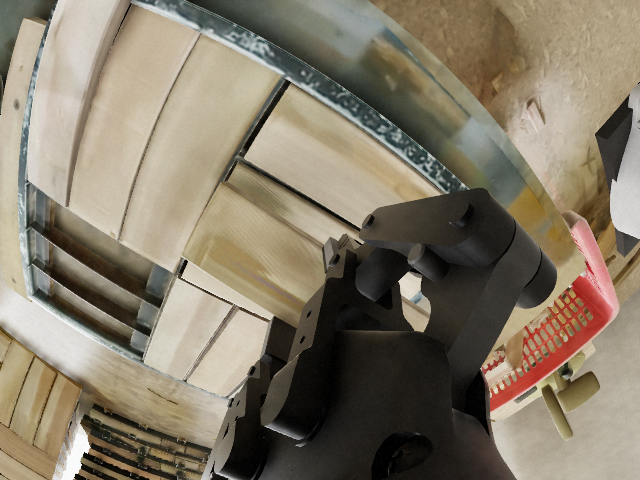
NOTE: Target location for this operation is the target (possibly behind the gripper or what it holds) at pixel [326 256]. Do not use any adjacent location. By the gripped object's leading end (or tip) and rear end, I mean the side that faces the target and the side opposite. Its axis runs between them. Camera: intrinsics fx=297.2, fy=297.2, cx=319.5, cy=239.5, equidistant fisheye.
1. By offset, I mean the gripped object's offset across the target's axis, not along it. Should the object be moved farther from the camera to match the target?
No

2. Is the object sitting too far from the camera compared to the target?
Yes

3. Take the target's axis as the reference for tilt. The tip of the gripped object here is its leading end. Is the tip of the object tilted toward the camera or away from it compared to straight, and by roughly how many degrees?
Away from the camera, 18°

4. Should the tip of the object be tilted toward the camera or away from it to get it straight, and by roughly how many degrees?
Toward the camera, 18°

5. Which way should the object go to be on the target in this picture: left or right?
right

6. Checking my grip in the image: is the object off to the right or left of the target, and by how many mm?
Left, 3.7 mm

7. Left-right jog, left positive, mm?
-3.7 mm
